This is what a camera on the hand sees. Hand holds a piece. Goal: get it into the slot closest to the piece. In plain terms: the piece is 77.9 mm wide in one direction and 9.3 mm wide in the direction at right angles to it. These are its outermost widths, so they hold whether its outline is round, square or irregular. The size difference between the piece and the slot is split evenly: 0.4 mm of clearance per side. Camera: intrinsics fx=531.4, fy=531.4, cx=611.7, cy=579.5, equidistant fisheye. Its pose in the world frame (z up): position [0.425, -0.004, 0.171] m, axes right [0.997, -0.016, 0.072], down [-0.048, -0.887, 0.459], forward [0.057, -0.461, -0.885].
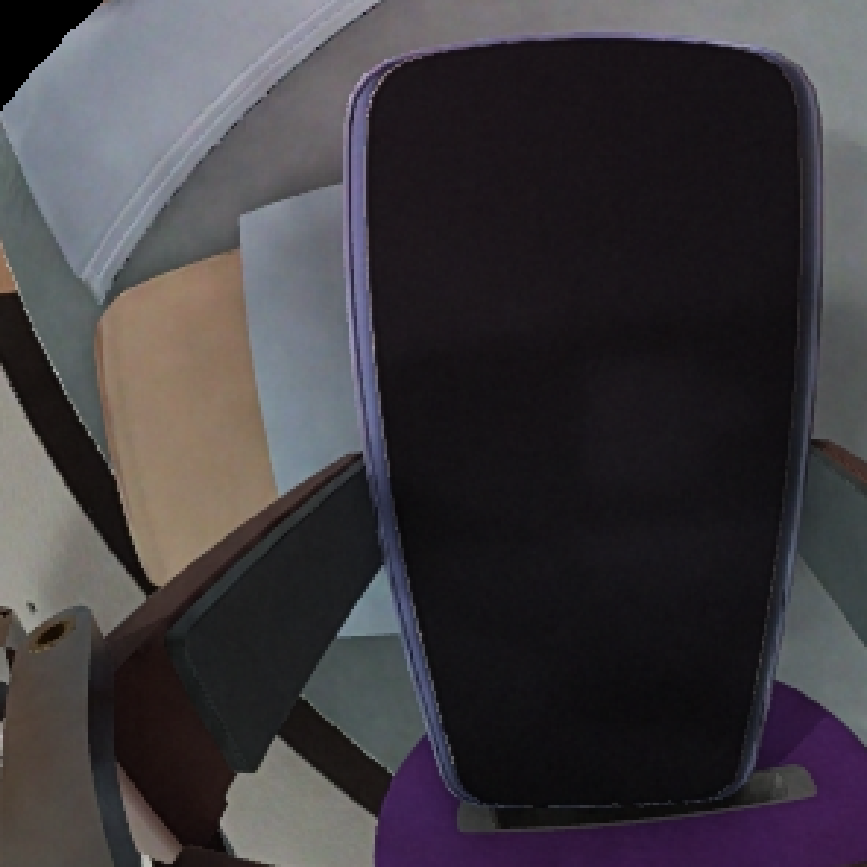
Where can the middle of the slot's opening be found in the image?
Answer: (641, 804)
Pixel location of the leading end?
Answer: (599, 798)
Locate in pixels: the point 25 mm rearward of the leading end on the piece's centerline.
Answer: (596, 730)
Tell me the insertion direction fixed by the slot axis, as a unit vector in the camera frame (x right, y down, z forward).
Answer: [0.02, 0.89, 0.46]
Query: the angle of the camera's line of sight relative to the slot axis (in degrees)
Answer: 38.3
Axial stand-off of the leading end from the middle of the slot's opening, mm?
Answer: 0.4 mm
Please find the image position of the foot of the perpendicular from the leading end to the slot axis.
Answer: (641, 803)
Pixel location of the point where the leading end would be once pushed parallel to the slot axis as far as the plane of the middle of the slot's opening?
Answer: (599, 799)
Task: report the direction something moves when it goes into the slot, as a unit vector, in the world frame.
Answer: [0.01, -1.00, 0.00]
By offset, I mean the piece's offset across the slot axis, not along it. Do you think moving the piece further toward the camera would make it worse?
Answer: No
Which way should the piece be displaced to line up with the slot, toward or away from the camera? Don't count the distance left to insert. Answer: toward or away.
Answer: toward
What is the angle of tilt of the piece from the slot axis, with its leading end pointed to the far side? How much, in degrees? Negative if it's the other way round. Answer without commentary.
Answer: +0.5
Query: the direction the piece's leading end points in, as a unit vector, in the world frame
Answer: [-0.01, -1.00, -0.01]
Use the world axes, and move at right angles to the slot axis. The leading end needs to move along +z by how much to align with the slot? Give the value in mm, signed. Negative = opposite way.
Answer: +2.7
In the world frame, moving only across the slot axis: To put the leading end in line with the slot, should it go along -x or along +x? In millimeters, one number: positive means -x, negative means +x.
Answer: -10.6
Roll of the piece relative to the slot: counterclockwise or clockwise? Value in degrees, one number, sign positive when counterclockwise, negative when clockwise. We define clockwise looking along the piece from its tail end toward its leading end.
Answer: -3.2
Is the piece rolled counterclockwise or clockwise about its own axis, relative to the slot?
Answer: Clockwise
